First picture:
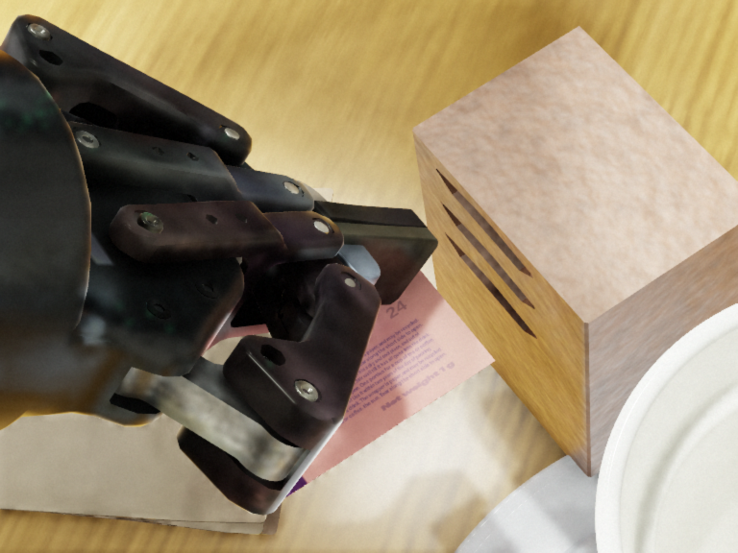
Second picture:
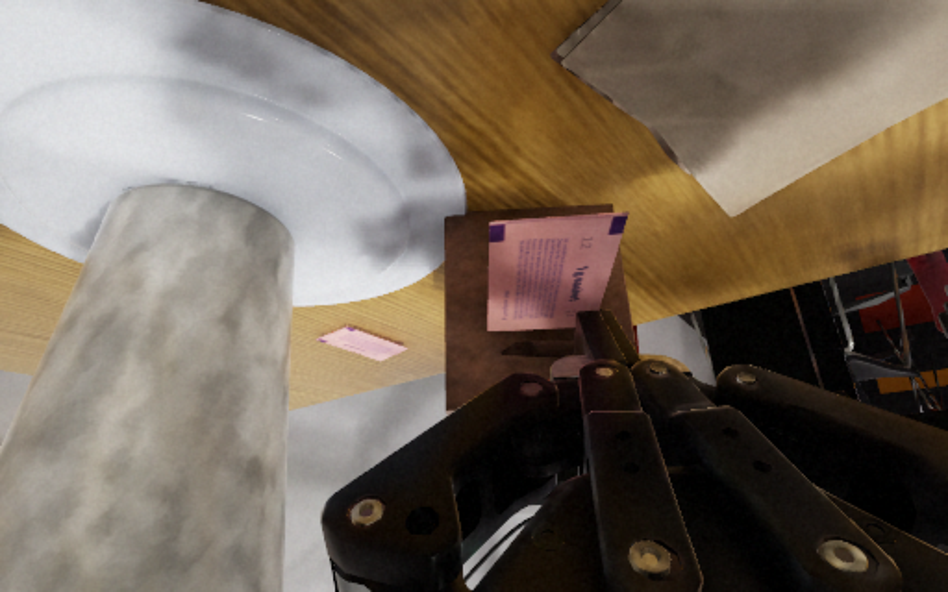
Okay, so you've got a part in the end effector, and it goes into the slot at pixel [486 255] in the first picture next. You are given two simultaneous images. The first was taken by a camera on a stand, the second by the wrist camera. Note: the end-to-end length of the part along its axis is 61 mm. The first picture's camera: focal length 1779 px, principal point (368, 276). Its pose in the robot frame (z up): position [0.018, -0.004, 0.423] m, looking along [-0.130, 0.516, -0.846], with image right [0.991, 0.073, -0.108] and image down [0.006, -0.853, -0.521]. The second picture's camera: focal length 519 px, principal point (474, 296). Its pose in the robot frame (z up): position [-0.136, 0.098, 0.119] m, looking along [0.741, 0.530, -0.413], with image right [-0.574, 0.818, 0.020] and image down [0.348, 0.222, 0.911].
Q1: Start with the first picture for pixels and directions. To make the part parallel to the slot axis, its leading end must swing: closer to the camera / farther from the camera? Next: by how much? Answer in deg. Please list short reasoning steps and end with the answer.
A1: If it were straight, the part would be seen about 76° from end-on
It's seen about 80° from end-on
Its tail end leans 80 - 76 = 4° farther from the camera, so its leading end points closer to the camera
=> farther, 4°
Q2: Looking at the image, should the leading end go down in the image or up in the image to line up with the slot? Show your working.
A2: Leading end at (452, 308), slot at (486, 255)
Gap along the axis ≈ 14.4 mm
Pushed straight in, it lands at (501, 277)
Its miss has a component of 25.7 px down in the image
Scale that way ≈ 4.16 px/mm
Offset = 25.7 / 4.16 = 6.2 mm
=> up
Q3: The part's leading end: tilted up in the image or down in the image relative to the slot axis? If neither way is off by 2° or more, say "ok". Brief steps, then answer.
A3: Leading end at (452, 308)
20 mm back along its center line: (383, 355)
If it were straight, that would be at (383, 352)
The difference has a component of 1.9 px down in the image
At about 4.23 px/mm, that's 1.9 / 4.23 = 0.4 mm
Its tail end leans asin(0.4 / 20) = 1° that way, so its leading end points up in the image
=> ok
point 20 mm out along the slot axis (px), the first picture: (418, 299)
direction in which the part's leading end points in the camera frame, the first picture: [0.82, -0.55, 0.14]
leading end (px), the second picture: (540, 329)
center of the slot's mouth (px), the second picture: (554, 348)
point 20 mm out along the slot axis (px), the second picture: (560, 329)
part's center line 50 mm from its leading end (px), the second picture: (555, 243)
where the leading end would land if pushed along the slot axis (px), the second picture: (538, 343)
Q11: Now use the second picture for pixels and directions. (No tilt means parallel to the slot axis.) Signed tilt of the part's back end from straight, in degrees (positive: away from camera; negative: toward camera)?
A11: +5°
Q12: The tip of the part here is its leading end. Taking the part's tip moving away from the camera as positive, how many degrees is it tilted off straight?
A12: -5°
